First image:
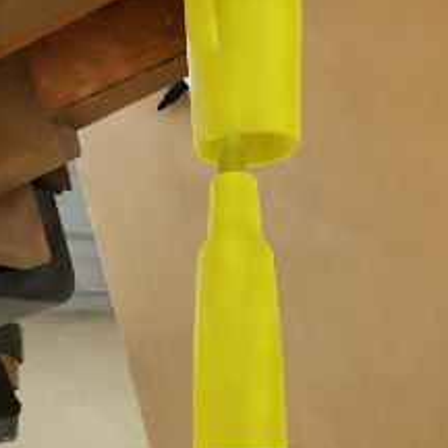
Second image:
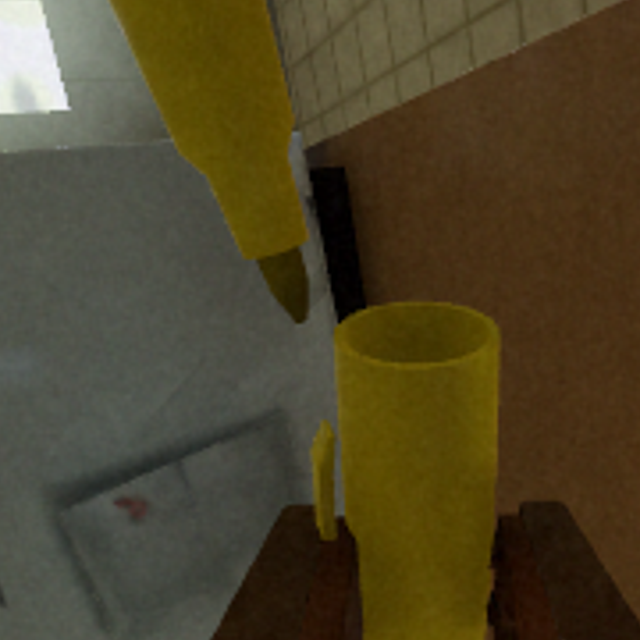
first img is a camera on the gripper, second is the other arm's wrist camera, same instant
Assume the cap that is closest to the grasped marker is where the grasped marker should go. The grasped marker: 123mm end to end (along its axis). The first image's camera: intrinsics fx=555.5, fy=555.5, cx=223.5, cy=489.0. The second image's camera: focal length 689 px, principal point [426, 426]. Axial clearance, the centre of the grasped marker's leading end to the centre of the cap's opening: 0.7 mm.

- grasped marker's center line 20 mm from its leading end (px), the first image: [236, 312]
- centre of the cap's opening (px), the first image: [246, 149]
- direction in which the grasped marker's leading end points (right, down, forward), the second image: [0.24, 0.86, 0.46]

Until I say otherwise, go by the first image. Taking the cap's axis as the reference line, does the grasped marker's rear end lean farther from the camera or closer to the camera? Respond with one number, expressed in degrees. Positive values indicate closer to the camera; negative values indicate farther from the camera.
14

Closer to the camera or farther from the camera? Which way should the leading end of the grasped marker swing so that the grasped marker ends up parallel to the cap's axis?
closer
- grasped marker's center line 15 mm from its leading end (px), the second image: [232, 121]
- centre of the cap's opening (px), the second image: [416, 331]
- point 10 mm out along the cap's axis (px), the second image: [414, 202]
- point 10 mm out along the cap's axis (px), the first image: [248, 236]
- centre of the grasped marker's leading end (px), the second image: [301, 320]

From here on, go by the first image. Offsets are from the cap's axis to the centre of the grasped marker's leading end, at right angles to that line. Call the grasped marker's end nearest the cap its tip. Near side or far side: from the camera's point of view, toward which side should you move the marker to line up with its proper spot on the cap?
Far side

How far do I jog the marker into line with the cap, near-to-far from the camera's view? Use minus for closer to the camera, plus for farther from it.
+9 mm
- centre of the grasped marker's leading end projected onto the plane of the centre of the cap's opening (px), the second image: [302, 329]

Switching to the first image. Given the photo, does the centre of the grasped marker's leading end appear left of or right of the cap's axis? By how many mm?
2 mm left

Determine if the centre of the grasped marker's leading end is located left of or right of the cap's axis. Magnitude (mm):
2 mm left
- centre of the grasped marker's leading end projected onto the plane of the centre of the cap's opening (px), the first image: [231, 122]
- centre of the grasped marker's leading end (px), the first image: [231, 129]
